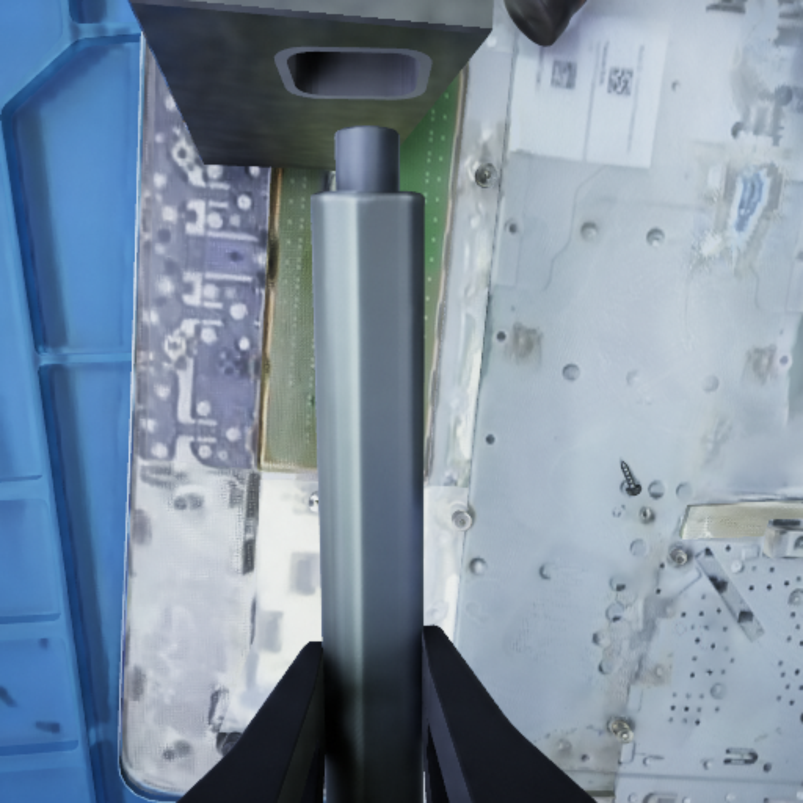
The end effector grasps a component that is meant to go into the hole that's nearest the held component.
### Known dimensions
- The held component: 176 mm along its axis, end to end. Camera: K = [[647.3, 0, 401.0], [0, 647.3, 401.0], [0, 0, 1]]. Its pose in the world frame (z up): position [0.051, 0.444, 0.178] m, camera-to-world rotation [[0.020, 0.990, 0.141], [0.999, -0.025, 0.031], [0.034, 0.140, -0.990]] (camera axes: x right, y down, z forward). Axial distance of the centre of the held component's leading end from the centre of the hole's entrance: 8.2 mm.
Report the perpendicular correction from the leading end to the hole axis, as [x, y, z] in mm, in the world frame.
[0.0, -1.8, -0.3]

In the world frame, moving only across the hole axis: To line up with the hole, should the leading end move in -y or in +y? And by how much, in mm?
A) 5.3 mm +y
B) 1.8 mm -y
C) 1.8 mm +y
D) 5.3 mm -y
B

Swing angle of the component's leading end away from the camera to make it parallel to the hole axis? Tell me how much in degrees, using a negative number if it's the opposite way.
1

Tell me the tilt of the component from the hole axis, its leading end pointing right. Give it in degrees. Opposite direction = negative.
0

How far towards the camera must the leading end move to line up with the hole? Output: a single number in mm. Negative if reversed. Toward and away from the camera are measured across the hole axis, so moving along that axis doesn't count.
-0.3
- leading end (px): (367,133)
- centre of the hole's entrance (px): (354,76)
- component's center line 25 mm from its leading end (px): (369,302)
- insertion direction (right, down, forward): [0.00, -0.99, -0.14]
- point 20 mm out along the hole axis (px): (355,214)
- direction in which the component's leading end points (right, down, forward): [0.00, -0.99, -0.16]
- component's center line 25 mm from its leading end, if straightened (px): (368,302)
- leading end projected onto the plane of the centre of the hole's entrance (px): (367,75)
